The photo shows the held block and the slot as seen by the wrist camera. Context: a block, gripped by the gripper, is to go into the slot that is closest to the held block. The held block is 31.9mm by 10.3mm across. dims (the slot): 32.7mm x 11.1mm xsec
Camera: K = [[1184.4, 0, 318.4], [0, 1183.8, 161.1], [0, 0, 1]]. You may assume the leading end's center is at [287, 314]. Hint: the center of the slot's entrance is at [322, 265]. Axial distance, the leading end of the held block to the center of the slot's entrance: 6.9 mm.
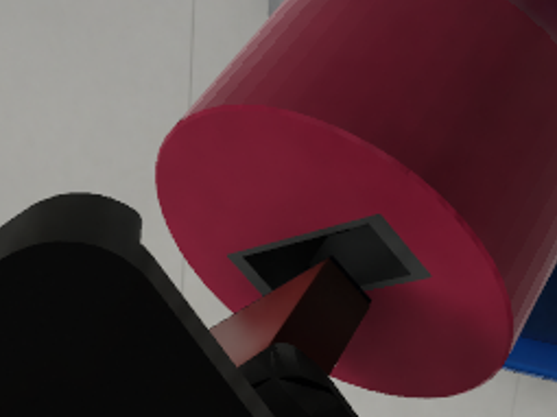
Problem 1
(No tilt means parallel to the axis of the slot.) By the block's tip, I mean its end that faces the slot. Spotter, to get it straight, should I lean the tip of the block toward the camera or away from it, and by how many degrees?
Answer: Toward the camera, 16°
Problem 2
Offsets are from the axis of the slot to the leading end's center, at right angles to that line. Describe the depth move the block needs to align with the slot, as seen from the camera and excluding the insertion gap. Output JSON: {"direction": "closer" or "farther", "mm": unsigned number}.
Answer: {"direction": "closer", "mm": 7.5}
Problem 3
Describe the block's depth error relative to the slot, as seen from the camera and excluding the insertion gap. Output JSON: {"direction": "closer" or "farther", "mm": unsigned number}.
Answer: {"direction": "farther", "mm": 7.5}
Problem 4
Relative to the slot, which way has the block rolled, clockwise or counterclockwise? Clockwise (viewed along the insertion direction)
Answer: Counterclockwise
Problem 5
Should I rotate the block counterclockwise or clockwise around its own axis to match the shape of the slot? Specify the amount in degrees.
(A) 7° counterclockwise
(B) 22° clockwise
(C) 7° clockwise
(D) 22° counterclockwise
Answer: C
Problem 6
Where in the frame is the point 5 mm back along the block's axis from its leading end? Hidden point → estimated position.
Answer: [274, 332]
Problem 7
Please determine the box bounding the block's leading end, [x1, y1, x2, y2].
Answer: [207, 252, 374, 370]
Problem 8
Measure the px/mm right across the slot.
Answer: 6.2
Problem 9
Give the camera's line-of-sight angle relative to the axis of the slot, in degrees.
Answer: 58°
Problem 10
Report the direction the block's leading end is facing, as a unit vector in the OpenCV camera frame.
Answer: [0.38, -0.49, 0.79]
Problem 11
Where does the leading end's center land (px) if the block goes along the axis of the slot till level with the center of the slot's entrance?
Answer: [308, 284]
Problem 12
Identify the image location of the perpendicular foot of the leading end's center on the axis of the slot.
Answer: [301, 296]
